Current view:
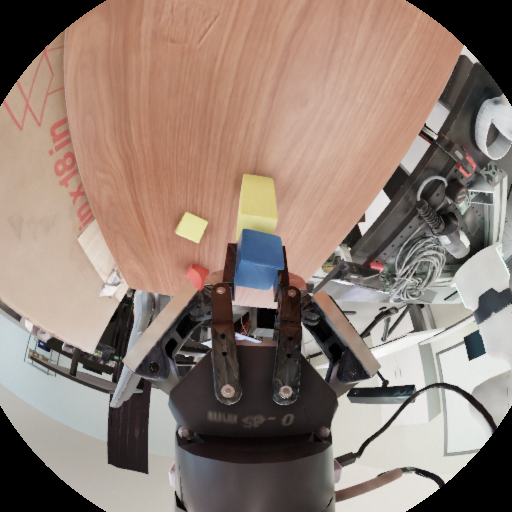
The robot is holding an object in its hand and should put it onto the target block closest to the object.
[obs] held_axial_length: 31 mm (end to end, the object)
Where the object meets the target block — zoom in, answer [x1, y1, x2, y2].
[190, 190, 300, 300]
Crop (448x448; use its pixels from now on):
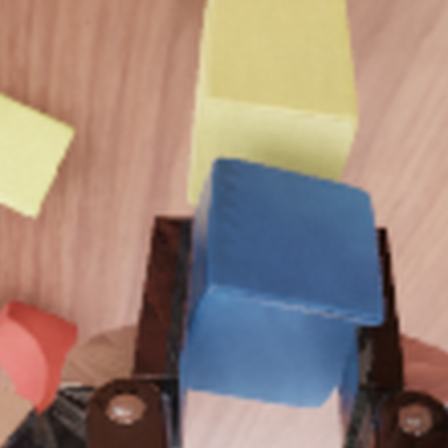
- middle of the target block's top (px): [269, 167]
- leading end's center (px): [270, 223]
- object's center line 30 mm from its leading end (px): [270, 353]
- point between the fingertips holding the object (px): [269, 255]
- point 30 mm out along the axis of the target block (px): [269, 297]
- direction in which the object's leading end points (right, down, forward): [0.00, -0.76, 0.65]
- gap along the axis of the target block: 7.8 mm
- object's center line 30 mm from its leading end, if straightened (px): [271, 359]
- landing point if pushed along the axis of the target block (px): [270, 193]

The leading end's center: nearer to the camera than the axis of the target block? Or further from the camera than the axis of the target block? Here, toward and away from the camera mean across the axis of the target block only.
further

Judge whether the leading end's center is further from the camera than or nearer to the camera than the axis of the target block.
further

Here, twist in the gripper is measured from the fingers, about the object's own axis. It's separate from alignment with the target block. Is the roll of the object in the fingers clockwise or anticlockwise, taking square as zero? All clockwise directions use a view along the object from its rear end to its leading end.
clockwise

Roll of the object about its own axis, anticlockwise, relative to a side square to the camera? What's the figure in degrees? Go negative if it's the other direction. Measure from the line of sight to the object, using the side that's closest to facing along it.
-18
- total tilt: 3°
